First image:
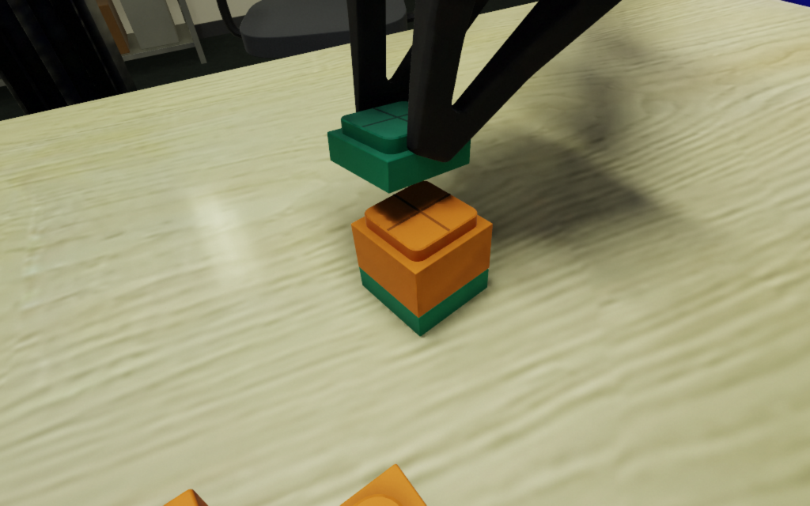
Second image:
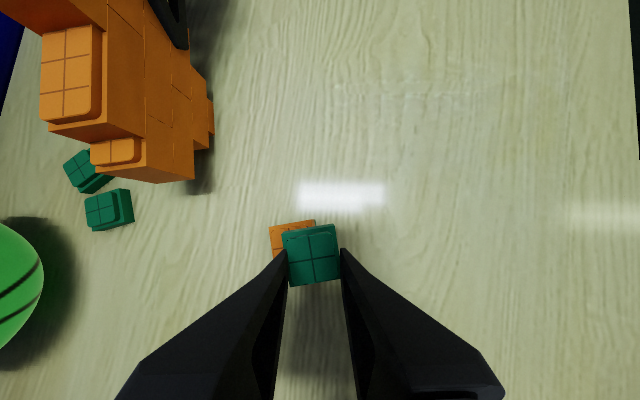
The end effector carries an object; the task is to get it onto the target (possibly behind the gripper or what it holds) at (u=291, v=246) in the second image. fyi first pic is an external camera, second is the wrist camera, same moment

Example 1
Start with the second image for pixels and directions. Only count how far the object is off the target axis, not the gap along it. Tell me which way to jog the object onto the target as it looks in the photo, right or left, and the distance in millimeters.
Left, 15.5 millimeters
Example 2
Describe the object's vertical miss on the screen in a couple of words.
Too far down
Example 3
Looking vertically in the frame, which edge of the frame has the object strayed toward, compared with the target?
The bottom edge
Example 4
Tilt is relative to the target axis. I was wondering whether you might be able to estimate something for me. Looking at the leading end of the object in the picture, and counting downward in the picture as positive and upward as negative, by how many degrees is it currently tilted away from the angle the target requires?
-6°
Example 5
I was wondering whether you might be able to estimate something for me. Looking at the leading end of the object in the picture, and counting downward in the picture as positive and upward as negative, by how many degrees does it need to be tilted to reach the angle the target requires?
+6°
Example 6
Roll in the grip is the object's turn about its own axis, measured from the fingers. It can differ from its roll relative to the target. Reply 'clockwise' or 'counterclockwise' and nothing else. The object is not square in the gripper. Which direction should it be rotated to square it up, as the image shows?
clockwise
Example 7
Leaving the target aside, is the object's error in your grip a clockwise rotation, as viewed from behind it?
No
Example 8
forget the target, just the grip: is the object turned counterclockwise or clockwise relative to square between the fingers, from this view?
counterclockwise
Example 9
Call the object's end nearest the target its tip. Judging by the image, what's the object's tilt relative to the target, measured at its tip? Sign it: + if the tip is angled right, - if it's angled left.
-6°
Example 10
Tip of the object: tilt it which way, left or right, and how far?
6° to the right
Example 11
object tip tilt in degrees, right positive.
-6
